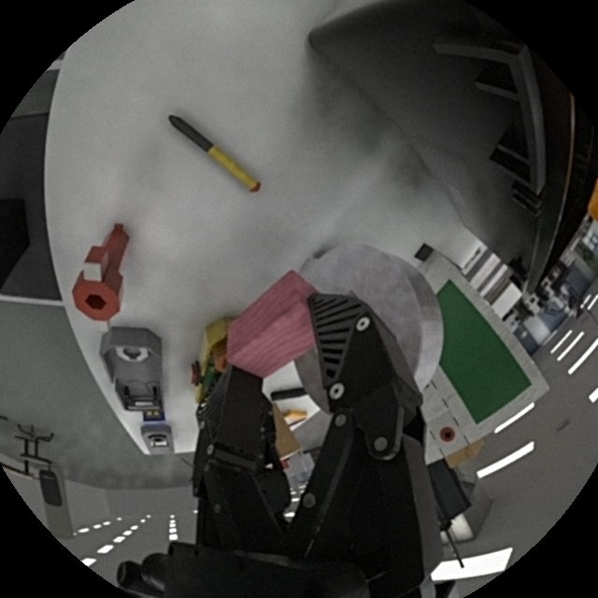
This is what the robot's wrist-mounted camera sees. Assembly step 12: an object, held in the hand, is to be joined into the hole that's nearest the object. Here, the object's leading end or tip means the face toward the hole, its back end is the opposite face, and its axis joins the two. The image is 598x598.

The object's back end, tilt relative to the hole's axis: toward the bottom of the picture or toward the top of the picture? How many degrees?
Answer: Up, 25 deg
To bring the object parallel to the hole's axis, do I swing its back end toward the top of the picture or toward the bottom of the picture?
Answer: Down
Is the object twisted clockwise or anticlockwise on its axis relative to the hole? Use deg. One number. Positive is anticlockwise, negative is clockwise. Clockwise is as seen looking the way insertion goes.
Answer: 0
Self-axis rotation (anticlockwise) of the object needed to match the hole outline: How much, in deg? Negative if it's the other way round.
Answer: 0
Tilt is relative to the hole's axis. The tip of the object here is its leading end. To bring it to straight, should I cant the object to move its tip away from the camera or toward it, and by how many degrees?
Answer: Tip toward the camera, 10°
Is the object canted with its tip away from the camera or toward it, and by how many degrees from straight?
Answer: Tip away from the camera, 10°
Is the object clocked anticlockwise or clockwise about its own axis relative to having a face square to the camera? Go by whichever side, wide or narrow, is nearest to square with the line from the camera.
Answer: Clockwise
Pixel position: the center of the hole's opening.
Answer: (339, 334)
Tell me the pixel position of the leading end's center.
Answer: (294, 338)
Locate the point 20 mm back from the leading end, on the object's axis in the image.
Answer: (273, 325)
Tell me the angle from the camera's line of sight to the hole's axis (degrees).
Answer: 46 deg
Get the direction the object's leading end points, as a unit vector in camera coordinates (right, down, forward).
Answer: [0.66, 0.51, 0.56]
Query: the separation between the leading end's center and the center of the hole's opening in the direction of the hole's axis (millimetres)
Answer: 41 mm
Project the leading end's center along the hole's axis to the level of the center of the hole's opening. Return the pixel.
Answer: (337, 337)
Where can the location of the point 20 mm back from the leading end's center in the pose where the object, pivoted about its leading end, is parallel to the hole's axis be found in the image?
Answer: (268, 339)
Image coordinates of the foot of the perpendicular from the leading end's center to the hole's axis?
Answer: (295, 335)
